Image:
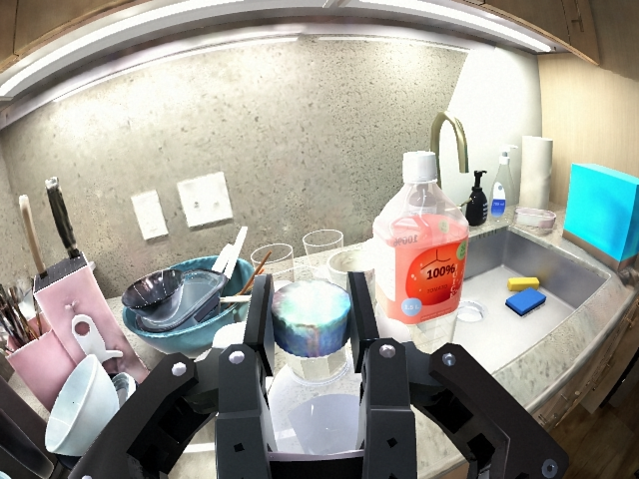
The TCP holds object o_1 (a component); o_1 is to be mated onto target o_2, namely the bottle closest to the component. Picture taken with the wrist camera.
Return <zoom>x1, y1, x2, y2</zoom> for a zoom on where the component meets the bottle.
<zoom>250, 250, 370, 370</zoom>
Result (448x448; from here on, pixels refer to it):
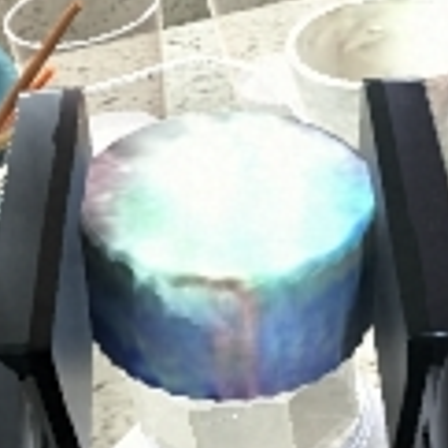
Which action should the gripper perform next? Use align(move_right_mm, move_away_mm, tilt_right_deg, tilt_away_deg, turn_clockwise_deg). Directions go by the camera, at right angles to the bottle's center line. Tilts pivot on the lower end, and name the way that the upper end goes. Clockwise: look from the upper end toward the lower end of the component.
align(0.3, 0.4, -7, 0, 0)
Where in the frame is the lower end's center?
[229, 299]
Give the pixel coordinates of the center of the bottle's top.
[236, 324]
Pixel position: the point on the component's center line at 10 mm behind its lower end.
[227, 229]
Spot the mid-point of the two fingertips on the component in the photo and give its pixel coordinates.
[224, 145]
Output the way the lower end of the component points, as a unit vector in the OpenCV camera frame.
[0.01, 0.93, 0.37]
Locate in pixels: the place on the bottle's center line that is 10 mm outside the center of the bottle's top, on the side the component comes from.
[224, 260]
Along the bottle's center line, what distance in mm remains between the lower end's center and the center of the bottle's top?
4.5 mm
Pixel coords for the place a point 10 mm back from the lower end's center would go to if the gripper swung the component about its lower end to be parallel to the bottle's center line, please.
[216, 231]
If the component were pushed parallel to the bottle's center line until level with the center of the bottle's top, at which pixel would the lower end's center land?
[234, 327]
